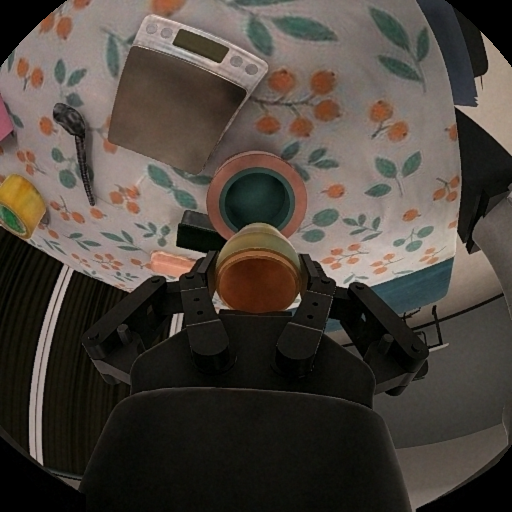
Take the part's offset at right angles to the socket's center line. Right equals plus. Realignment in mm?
4 mm
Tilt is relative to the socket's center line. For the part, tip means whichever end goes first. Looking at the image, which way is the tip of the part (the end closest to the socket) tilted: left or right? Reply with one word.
right
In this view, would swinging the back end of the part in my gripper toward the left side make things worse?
Yes
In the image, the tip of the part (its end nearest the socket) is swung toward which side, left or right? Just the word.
right
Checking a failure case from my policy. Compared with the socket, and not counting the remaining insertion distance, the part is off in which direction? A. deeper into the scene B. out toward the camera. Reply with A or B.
A
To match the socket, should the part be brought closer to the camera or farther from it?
Closer
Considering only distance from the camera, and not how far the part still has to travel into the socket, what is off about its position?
It is too far from the camera
